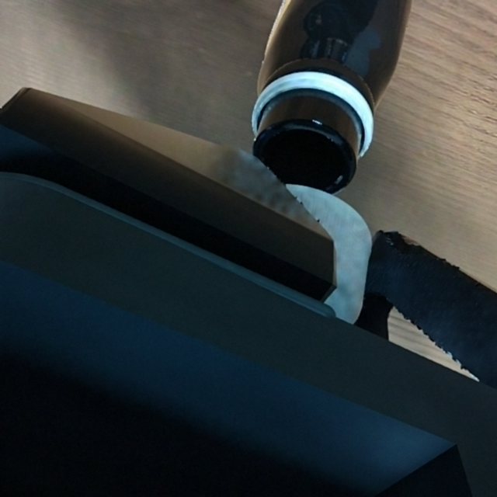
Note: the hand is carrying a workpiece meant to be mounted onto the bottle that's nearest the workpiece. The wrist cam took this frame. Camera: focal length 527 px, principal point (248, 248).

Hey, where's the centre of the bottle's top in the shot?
(302, 163)
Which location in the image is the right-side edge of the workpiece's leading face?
(369, 254)
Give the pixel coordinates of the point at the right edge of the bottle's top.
(355, 174)
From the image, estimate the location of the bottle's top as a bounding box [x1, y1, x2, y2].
[251, 120, 356, 200]
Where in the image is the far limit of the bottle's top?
(294, 199)
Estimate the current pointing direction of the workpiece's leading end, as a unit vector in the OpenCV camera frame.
[0.23, -0.77, 0.60]
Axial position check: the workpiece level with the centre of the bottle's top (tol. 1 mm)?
no
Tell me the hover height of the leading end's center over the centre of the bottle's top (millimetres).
23
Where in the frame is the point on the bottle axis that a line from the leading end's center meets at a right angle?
(284, 240)
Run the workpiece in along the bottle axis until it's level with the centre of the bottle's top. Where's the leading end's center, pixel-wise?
(313, 159)
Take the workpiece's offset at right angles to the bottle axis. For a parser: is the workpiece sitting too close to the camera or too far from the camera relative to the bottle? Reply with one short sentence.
It is too close to the camera.
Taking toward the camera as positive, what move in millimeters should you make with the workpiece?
-2 mm
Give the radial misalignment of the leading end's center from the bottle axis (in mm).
3
